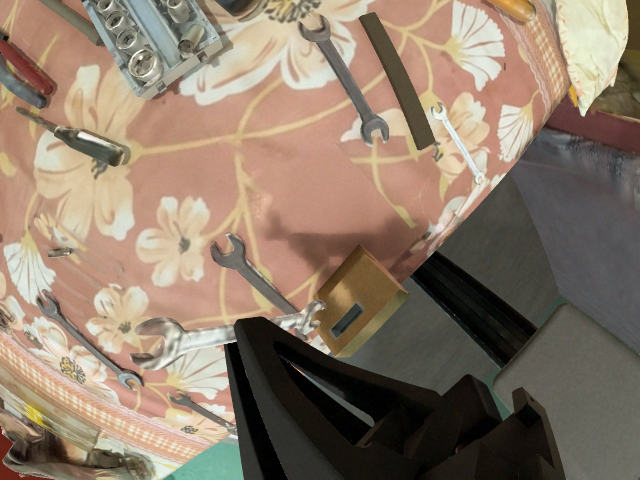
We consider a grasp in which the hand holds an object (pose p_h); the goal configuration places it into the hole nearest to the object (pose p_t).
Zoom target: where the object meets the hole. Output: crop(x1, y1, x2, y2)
crop(250, 230, 400, 380)
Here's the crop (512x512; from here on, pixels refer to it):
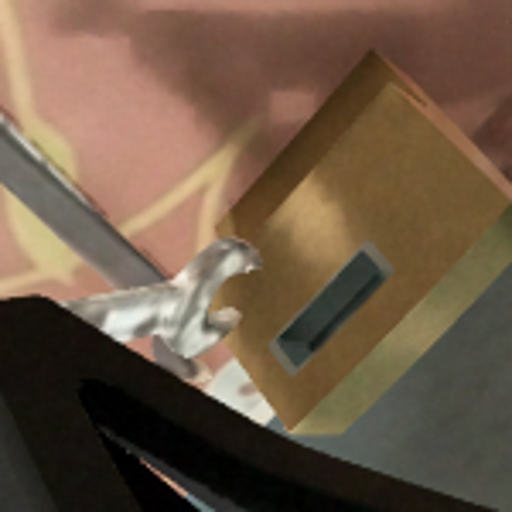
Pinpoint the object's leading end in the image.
[245, 289]
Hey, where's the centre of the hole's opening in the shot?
[329, 309]
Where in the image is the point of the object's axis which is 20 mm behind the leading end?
[170, 306]
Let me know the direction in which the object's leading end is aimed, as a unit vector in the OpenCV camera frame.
[0.53, 0.10, 0.84]
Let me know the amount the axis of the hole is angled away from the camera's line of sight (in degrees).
31°
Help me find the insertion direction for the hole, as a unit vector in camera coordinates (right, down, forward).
[0.57, 0.34, 0.74]
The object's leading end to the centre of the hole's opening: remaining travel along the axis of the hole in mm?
26.2 mm
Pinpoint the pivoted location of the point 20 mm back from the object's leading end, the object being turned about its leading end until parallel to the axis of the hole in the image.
[165, 270]
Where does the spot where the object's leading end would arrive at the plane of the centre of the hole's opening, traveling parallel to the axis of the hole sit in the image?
[327, 308]
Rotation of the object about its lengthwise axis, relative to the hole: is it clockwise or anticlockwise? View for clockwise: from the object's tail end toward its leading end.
Anticlockwise
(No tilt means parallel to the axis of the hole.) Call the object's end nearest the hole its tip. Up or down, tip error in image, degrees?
Up 14°
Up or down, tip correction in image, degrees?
Down 14°
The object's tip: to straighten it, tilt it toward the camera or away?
Toward, by 6°.
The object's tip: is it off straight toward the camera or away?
Away, by 6°.
